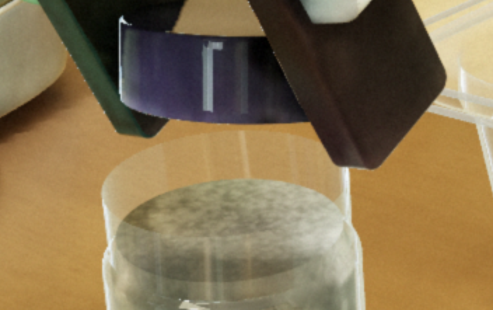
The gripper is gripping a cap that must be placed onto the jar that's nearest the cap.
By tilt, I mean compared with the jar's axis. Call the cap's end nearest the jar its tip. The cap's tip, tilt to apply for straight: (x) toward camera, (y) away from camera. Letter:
y

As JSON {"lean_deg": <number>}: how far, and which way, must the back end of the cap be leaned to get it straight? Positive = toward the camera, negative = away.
{"lean_deg": 11}

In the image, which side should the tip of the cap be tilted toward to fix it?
Right

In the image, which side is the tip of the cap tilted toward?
Left

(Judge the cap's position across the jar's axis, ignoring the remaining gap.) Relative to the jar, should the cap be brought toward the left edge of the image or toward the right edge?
It should be brought toward the left edge.

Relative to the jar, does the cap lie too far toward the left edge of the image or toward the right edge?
It lies too far toward the right edge.

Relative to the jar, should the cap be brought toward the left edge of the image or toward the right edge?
It should be brought toward the left edge.

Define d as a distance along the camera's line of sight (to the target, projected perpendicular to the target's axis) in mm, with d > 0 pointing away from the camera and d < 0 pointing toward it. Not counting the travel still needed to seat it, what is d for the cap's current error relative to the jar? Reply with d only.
8

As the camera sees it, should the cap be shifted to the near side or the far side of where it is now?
the near side

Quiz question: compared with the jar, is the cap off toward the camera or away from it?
Away from it
